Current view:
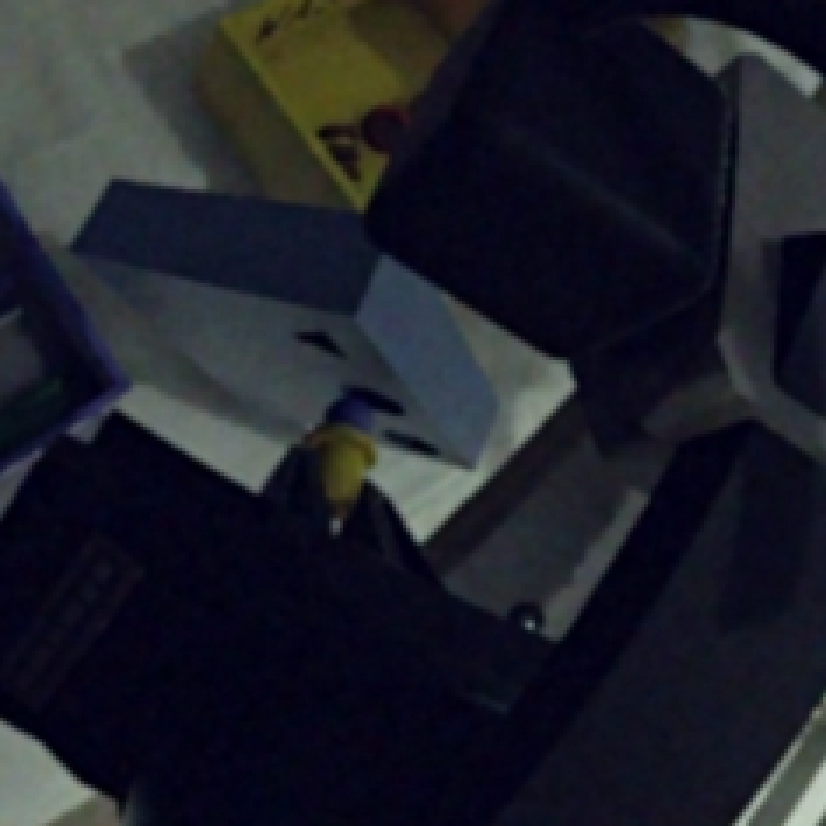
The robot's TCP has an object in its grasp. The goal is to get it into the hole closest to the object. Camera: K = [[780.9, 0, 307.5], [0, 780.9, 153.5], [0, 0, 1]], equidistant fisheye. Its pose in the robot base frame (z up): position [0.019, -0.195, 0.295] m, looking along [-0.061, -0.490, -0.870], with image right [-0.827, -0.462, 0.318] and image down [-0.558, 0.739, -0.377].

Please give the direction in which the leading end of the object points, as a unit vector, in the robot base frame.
[0.04, -0.90, -0.44]
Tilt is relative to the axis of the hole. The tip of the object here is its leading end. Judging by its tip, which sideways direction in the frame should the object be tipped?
Right
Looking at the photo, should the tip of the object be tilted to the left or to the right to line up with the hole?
To the right.
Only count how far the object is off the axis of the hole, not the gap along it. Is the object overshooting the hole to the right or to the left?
left
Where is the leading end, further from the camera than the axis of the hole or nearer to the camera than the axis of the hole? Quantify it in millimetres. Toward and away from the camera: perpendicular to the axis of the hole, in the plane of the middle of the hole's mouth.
Unclear from this view: somewhere between 14.0 mm nearer and 3.0 mm further. A closer look or another angle would help.
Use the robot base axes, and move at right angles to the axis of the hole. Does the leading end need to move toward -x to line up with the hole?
Yes
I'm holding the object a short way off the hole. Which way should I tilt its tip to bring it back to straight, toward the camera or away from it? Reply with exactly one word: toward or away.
toward
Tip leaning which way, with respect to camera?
Away from the camera.
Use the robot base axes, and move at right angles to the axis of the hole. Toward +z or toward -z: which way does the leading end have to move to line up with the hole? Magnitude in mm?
Hard to tell from this view: somewhere between 9.0 mm -z and 1.0 mm +z. A closer look or another angle would help.
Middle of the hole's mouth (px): (372, 400)
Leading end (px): (351, 409)
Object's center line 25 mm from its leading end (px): (330, 483)
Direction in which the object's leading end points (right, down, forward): [0.24, -0.52, 0.82]
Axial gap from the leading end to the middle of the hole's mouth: 6.2 mm
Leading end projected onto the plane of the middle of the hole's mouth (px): (360, 388)
